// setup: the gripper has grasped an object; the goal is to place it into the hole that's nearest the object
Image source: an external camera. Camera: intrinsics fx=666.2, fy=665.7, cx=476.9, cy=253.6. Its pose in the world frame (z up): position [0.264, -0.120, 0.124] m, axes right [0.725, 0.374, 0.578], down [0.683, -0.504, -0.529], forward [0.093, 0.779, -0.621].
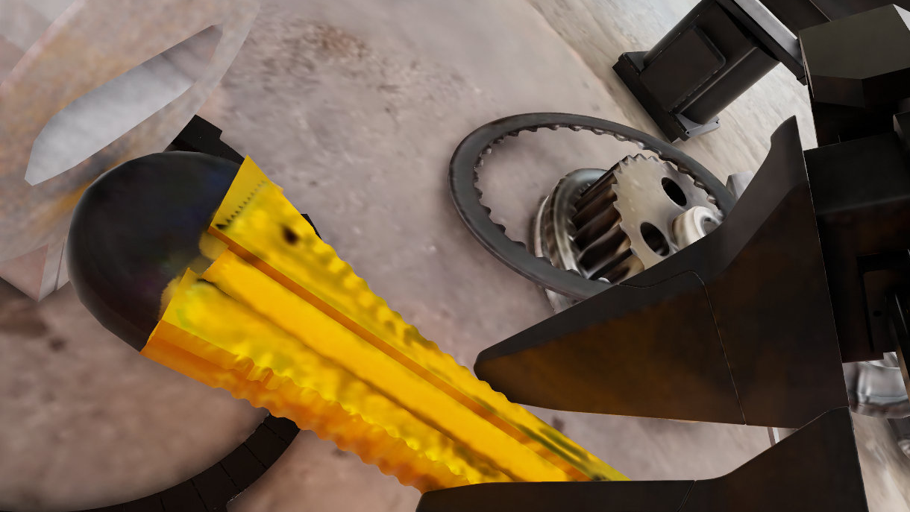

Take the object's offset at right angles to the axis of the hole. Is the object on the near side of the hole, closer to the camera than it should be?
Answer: No

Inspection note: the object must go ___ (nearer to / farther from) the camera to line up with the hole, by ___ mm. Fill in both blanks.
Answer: Nearer to, 14.7 mm
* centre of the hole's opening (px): (135, 99)
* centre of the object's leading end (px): (99, 184)
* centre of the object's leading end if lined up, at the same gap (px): (138, 101)

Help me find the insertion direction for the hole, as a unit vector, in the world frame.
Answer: [-0.99, -0.12, 0.00]

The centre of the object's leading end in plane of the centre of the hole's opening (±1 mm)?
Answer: yes

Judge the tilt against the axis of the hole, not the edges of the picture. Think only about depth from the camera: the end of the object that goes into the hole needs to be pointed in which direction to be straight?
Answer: Toward the camera

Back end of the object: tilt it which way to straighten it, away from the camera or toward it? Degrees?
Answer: Away from the camera, 2.5°

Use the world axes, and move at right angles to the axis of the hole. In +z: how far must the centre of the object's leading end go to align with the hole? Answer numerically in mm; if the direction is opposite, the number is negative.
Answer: 20.9
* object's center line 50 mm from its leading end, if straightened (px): (325, 350)
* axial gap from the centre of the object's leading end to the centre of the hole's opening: 0.5 mm

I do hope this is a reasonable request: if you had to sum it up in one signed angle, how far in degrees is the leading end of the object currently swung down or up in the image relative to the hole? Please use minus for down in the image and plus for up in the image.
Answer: -3.4°
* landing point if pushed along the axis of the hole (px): (96, 183)
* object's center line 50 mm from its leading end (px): (334, 338)
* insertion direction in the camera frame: [-0.76, -0.62, -0.18]

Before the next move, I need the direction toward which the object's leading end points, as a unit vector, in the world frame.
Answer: [-0.99, -0.13, -0.07]

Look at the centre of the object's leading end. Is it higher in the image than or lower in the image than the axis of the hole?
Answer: lower
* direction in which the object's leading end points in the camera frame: [-0.81, -0.57, -0.15]
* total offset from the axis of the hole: 21.0 mm
